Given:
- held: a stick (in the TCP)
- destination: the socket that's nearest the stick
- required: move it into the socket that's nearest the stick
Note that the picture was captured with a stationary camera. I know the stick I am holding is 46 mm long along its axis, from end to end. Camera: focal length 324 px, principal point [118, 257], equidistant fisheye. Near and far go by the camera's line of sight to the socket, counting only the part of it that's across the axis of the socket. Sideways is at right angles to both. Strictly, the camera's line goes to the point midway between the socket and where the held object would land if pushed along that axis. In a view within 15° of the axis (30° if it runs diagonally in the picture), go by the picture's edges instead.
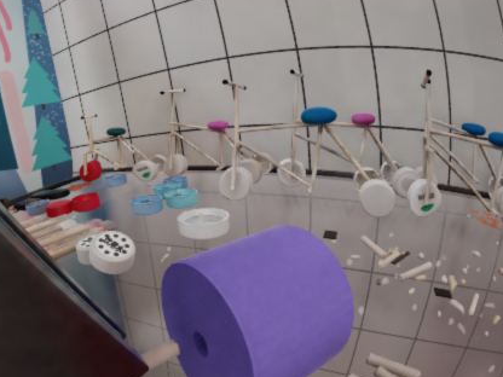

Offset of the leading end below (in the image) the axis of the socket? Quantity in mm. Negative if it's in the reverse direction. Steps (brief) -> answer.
Leading end at [176, 346], socket at [200, 344]
Gap along the axis ≈ 5.1 mm
Pushed straight in, it lands at [194, 338]
Its miss has a component of 7.4 px up in the image
Scale that way ≈ 3.98 px/mm
Offset = 7.4 / 3.98 = 1.9 mm
Final answer: -1.9

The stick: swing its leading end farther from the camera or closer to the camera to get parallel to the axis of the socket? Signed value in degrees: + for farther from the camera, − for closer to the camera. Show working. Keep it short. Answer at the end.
If it were straight, the stick would be seen about 71° from end-on
It's seen about 75° from end-on
Its rear end leans 75 - 71 = 4° farther from the camera, so its leading end points closer to the camera
Final answer: 4
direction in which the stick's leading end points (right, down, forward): [0.90, -0.38, 0.21]
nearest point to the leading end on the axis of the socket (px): [182, 352]
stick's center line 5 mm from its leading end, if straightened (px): [158, 354]
